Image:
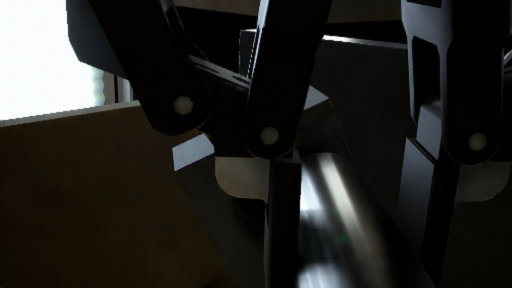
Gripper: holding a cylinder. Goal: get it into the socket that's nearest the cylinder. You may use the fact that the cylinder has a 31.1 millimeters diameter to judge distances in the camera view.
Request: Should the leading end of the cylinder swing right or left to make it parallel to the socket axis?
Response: Left
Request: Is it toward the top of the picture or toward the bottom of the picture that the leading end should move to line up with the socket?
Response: Down
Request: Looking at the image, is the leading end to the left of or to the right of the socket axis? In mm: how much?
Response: Right, 10 mm
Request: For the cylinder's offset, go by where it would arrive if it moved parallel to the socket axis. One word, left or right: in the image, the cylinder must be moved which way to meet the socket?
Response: left
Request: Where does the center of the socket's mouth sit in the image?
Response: [289, 200]
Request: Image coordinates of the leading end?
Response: [323, 196]
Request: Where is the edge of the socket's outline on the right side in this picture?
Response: [337, 196]
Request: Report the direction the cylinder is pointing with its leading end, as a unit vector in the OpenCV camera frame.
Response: [-0.02, -0.31, 0.95]
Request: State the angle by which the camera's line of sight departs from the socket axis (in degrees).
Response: 27°
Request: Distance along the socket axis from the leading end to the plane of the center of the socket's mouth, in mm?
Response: 7 mm
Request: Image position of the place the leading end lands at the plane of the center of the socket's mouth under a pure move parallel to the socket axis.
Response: [317, 188]
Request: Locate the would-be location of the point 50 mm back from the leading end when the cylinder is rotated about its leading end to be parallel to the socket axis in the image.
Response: [386, 276]
